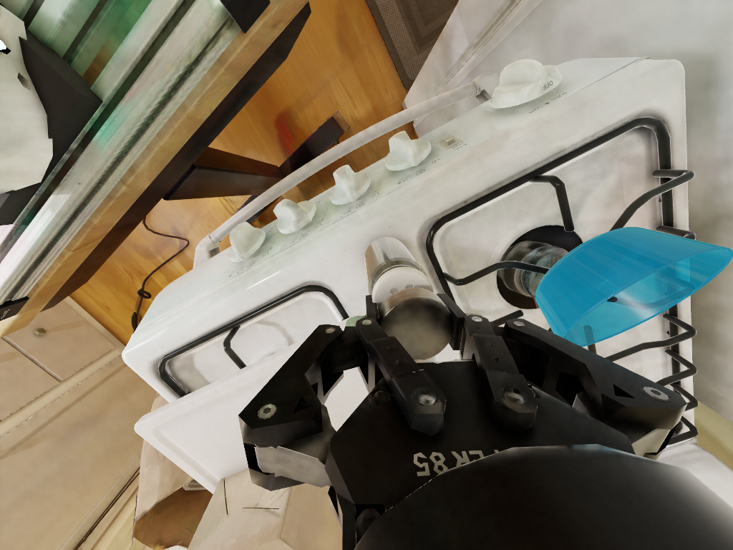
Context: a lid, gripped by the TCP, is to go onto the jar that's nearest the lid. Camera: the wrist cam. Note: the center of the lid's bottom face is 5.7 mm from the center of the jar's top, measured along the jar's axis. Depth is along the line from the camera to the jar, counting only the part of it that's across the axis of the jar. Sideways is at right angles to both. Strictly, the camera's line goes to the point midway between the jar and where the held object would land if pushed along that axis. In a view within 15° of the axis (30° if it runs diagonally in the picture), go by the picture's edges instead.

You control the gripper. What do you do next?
Move the lid 12.0 mm toward the viewer. Then guide it straight on.
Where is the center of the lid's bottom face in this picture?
(411, 319)
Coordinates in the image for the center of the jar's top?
(403, 299)
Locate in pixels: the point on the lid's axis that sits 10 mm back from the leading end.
(415, 327)
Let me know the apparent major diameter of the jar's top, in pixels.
62 px
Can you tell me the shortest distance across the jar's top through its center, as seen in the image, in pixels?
55 px
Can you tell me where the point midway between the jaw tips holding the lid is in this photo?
(404, 305)
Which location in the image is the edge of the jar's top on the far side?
(413, 323)
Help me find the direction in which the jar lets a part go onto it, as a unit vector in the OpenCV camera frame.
[-0.04, -0.35, 0.94]
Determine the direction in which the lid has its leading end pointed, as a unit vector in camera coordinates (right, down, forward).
[-0.05, -0.35, 0.94]
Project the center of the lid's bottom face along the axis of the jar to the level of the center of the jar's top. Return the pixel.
(409, 314)
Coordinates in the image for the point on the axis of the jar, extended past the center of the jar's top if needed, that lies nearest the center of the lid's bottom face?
(405, 303)
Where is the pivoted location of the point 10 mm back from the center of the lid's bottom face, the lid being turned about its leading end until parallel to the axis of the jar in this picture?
(415, 327)
